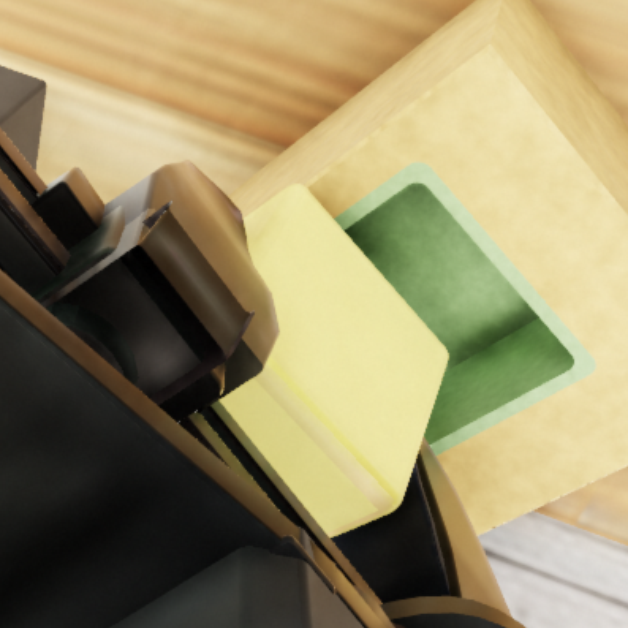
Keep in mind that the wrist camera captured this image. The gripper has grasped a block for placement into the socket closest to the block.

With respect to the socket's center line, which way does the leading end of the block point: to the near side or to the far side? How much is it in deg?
3.5 degrees to the near side
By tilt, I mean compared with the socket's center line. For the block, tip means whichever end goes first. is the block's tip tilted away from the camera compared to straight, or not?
no
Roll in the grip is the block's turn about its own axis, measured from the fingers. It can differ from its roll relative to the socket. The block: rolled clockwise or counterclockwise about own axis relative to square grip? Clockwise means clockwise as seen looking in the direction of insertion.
Counterclockwise
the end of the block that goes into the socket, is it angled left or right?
right
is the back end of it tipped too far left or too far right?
left
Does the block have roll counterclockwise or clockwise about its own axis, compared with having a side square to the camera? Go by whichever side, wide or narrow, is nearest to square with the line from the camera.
Clockwise
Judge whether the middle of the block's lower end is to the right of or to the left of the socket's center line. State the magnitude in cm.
1.38 cm left
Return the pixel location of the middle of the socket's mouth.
[404, 333]
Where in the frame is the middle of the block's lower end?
[299, 314]
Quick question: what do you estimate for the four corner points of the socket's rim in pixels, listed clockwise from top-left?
[239, 304], [419, 177], [579, 364], [392, 464]
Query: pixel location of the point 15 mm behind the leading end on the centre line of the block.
[262, 383]
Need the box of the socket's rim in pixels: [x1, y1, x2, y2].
[239, 177, 579, 464]
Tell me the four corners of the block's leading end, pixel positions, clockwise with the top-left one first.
[152, 280], [301, 173], [455, 350], [297, 433]
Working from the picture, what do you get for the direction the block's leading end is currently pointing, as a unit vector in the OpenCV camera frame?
[0.31, -0.56, 0.77]
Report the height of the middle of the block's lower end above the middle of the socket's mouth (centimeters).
0.15
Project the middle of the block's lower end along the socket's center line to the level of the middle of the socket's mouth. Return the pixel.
[301, 308]
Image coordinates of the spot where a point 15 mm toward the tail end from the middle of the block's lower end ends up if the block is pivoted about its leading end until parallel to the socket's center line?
[270, 380]
